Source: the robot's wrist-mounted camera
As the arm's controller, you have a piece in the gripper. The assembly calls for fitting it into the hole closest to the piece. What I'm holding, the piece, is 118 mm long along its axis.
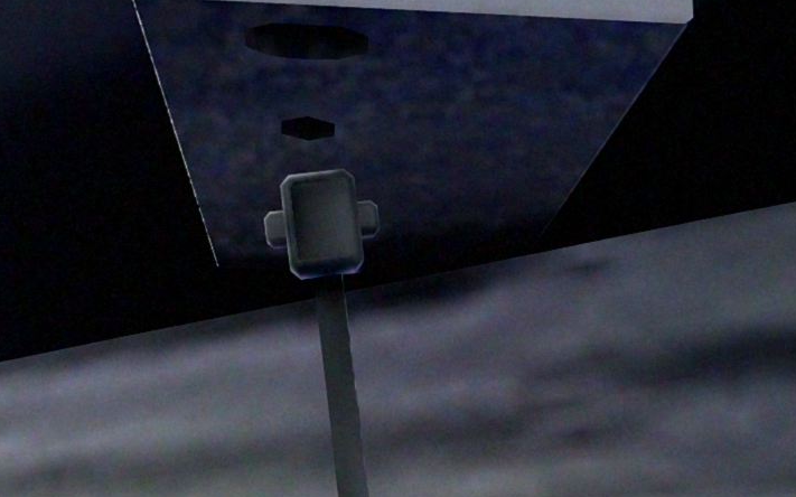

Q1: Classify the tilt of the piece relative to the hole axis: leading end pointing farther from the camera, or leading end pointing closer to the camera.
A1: closer
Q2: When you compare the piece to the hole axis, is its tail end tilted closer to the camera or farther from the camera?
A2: farther
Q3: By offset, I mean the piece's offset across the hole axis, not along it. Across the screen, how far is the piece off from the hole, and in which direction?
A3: 1.6 mm to the right
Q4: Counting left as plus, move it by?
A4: 1.6 mm
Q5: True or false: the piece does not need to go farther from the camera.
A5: False
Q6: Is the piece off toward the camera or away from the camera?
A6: toward the camera
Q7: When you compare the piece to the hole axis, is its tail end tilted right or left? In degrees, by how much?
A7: 7° right
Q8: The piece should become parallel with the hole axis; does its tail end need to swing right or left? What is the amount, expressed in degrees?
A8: 7° left
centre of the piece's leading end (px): (316,175)
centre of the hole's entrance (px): (306,42)
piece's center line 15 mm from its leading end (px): (327,329)
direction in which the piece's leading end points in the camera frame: [-0.07, -0.99, 0.11]
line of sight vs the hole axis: 63°
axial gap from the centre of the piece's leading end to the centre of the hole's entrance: 14.3 mm
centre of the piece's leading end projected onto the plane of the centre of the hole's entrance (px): (323,39)
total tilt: 10°
